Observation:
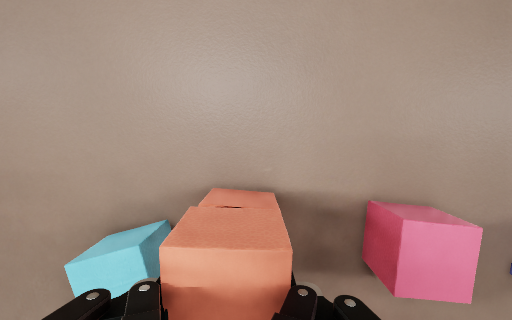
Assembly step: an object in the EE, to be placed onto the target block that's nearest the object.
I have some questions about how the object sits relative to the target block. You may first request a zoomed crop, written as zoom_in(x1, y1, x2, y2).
zoom_in(130, 100, 350, 320)
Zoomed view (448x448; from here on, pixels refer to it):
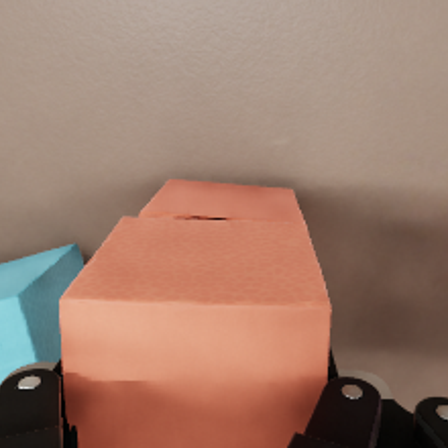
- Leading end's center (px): (214, 301)
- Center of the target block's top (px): (214, 303)
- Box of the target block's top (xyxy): [125, 209, 306, 394]
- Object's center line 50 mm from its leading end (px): (196, 401)
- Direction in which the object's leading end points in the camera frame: [0.00, -0.14, 0.99]
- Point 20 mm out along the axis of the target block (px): (208, 330)
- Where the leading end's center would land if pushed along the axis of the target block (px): (216, 289)
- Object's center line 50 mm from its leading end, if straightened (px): (195, 389)

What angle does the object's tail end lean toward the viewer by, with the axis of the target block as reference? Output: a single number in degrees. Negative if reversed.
-3

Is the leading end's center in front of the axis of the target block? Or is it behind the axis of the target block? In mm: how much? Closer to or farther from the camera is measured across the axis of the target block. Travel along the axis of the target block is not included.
In front, 5.0 mm

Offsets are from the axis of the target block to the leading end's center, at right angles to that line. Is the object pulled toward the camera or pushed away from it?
pulled

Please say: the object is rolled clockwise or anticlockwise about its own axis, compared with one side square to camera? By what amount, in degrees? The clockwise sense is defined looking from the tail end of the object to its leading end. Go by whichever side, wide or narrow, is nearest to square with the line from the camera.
Anticlockwise, 9°

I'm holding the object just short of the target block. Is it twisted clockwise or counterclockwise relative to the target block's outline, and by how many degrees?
Counterclockwise, 5 degrees.
